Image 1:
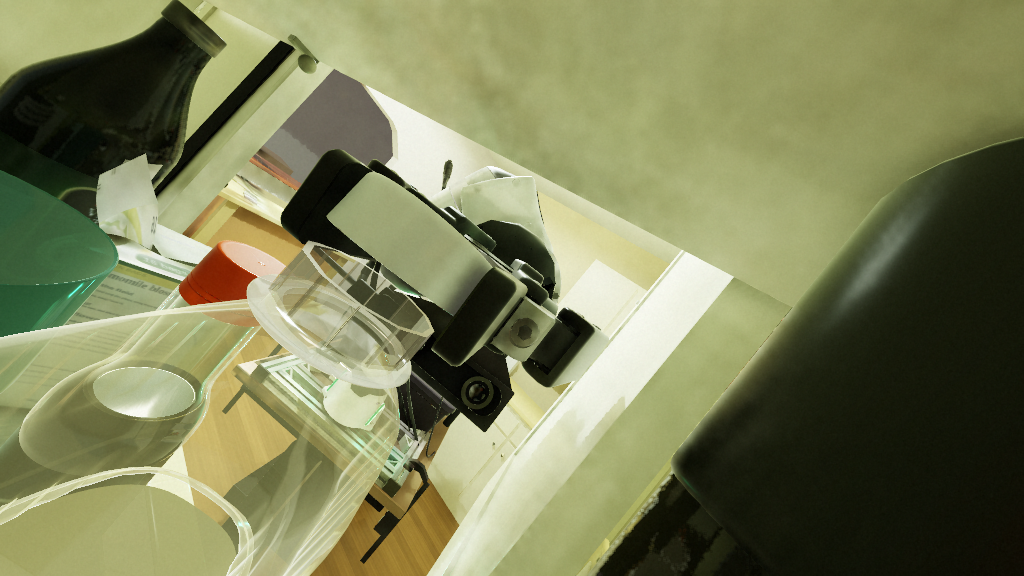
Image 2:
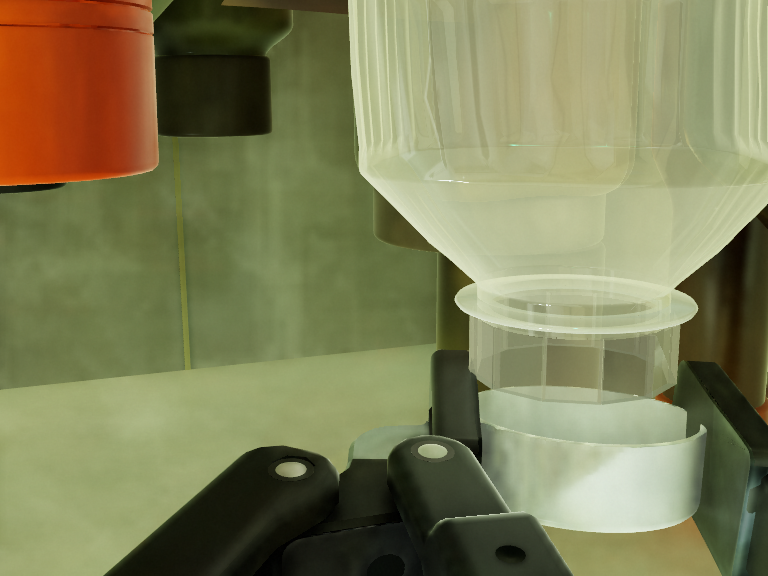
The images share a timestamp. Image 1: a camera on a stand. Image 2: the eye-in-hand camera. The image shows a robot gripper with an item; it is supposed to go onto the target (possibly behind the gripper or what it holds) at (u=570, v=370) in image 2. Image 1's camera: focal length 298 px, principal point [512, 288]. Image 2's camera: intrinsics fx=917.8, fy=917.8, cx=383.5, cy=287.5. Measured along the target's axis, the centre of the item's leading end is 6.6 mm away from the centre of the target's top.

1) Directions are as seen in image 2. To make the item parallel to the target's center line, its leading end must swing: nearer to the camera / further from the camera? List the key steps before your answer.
Leading end at [581, 411]
10 mm back along its center line: [577, 469]
If it were straight, that would be at [579, 467]
The difference has a component of 2.4 px nearer to the camera
At about 2.31 px/mm, that's 2.4 / 2.31 = 1.0 mm
Its back end leans asin(1.0 / 10) = 6° that way, so its leading end points further from the camera
Answer: Nearer
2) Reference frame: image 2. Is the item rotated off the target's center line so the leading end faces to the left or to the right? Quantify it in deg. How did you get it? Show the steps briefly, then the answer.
Leading end at [581, 411]
10 mm back along its center line: [577, 469]
If it were straight, that would be at [579, 467]
The difference has a component of 1.7 px to the left
At about 5.98 px/mm, that's 1.7 / 5.98 = 0.3 mm
Its back end leans asin(0.3 / 10) = 2° that way, so its leading end points to the right
Answer: Right, 2 degrees
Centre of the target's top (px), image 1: [376, 289]
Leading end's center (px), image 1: [403, 274]
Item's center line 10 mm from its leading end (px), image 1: [429, 243]
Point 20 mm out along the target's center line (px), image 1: [430, 226]
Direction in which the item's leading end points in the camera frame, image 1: [-0.61, 0.78, -0.14]
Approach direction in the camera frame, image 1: [-0.65, 0.76, -0.03]
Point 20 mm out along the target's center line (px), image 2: [565, 480]
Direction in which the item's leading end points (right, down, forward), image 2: [0.04, -0.99, -0.11]
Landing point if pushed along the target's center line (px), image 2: [583, 374]
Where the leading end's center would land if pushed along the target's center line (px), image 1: [385, 294]
